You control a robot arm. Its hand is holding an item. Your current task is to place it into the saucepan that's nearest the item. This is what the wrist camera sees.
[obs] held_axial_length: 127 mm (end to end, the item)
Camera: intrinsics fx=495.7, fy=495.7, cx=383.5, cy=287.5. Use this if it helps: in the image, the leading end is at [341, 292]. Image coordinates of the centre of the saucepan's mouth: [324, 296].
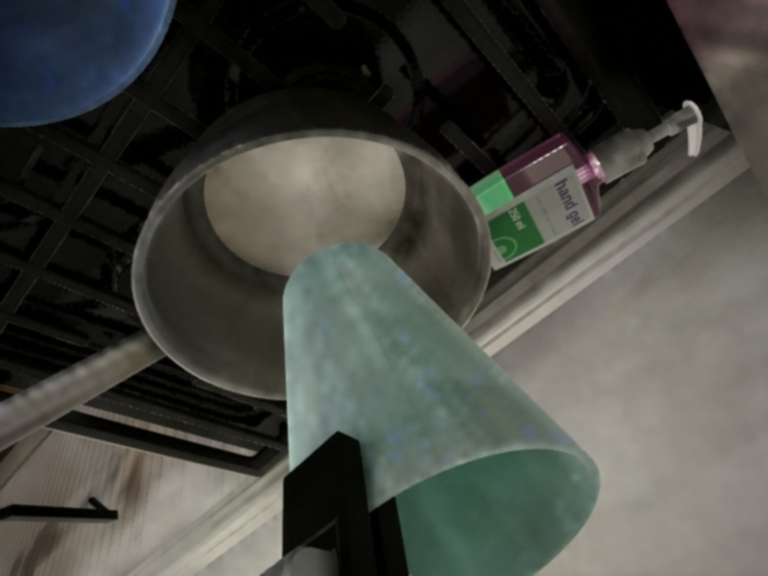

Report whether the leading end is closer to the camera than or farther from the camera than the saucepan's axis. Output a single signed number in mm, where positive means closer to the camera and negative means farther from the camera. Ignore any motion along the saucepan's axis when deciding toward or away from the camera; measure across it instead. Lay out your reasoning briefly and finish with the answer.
Leading end at [341, 292], saucepan at [324, 296]
Gap along the axis ≈ 30.4 mm
Pushed straight in, it lands at [333, 252]
Its miss has a component of 41.2 px closer to the camera
Scale that way ≈ 1.42 px/mm
Offset = 41.2 / 1.42 = 29.0 mm
Answer: 29.0
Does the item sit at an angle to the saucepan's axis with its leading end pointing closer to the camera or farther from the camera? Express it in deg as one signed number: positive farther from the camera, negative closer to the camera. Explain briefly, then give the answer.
Leading end at [341, 292]
50 mm back along its center line: [373, 363]
If it were straight, that would be at [359, 376]
The difference has a component of 8.6 px closer to the camera
At about 1.56 px/mm, that's 8.6 / 1.56 = 5.5 mm
Its rear end leans asin(5.5 / 50) = 6° that way, so its leading end points farther from the camera
Answer: 6
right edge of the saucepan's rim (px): [485, 265]
